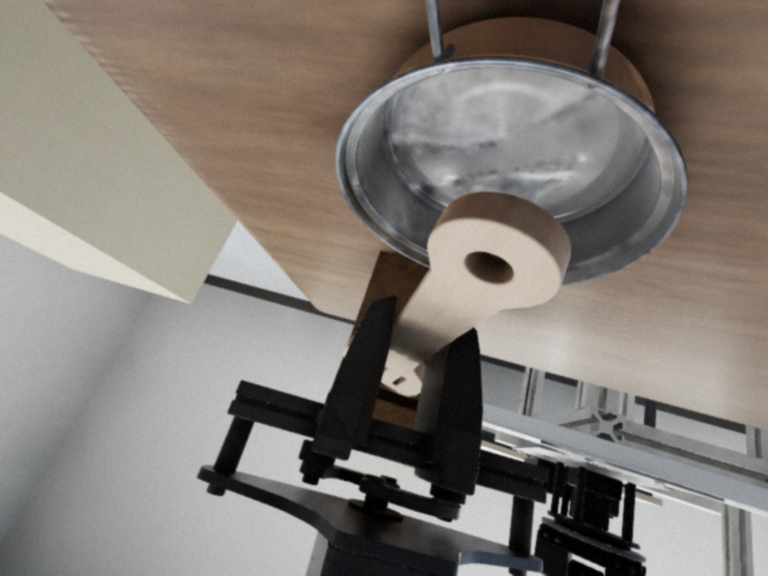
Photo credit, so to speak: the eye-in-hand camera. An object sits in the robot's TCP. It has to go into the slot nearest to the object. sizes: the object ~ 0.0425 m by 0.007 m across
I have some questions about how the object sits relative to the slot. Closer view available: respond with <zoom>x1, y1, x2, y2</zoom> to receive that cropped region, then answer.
<zoom>280, 220, 490, 430</zoom>
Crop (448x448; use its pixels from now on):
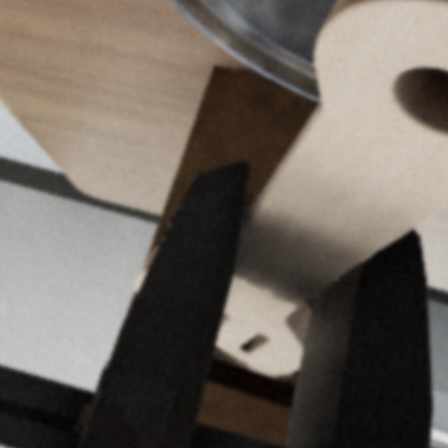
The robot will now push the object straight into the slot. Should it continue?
Not yet. Swing the object's rear end 4° left and 2° down in the image, pivoting on its leading end. Turn it 11° counterclockwise, as seen from its rear end. Move the object 6.9 mm right and 10.9 mm down in the image. Then guide it straight in.
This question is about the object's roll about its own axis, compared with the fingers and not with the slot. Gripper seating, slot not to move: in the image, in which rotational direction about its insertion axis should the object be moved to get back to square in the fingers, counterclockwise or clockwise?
Counterclockwise
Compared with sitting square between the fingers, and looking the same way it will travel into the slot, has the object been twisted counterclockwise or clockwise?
clockwise
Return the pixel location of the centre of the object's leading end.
(207, 326)
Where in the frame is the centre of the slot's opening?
(232, 371)
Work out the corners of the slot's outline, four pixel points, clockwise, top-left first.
(157, 330), (316, 382), (308, 414), (147, 360)
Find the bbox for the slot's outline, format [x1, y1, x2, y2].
[147, 330, 316, 414]
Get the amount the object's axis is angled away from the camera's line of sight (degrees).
13
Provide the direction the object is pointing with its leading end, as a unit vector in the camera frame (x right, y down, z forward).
[-0.17, 0.37, 0.91]
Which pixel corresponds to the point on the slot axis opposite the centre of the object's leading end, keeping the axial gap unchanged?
(234, 370)
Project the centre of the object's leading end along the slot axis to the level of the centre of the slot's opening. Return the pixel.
(206, 328)
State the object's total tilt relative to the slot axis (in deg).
5
